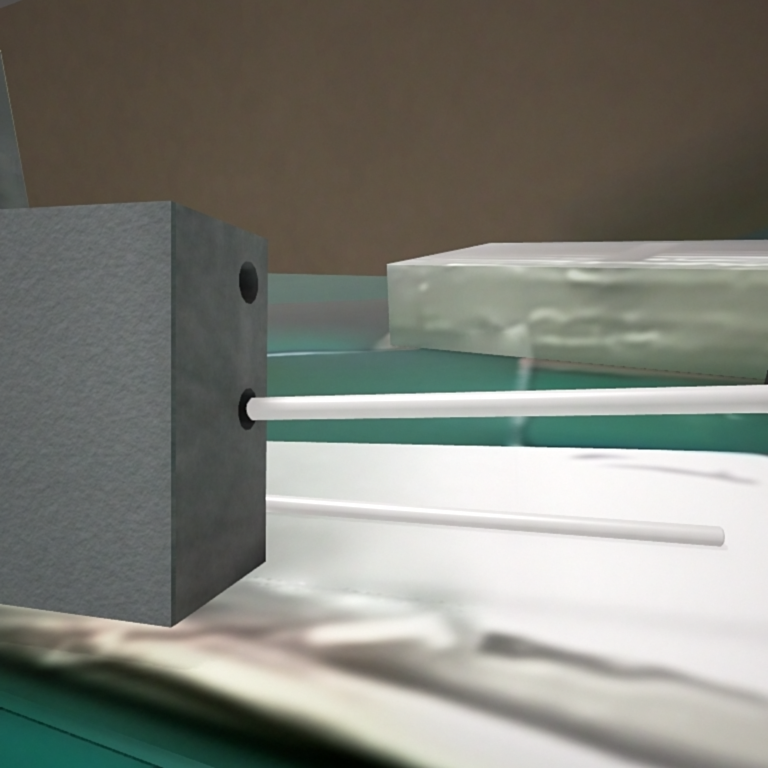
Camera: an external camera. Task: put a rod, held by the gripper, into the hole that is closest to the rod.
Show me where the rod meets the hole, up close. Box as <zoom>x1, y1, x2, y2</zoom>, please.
<zoom>220, 350, 390, 520</zoom>
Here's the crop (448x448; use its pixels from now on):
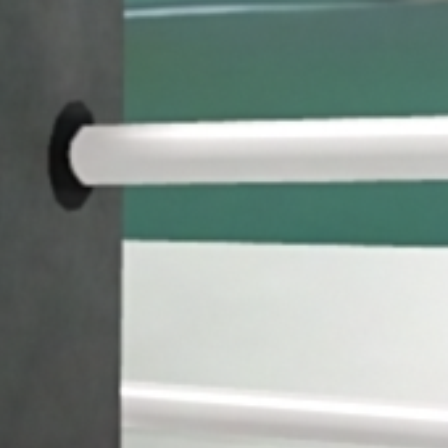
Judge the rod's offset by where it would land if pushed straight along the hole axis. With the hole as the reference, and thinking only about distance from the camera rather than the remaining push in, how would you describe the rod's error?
Closer to the camera than the target
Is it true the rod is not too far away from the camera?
Yes
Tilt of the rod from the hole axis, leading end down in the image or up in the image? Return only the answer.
down
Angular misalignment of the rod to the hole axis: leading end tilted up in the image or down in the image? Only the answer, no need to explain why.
down
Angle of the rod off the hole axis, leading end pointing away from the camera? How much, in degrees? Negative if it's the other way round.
2
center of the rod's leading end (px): (80, 155)
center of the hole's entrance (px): (74, 156)
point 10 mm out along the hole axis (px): (186, 160)
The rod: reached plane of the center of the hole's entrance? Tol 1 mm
no
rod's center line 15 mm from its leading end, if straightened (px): (257, 162)
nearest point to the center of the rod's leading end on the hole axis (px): (105, 157)
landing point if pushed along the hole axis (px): (47, 153)
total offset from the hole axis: 4.7 mm
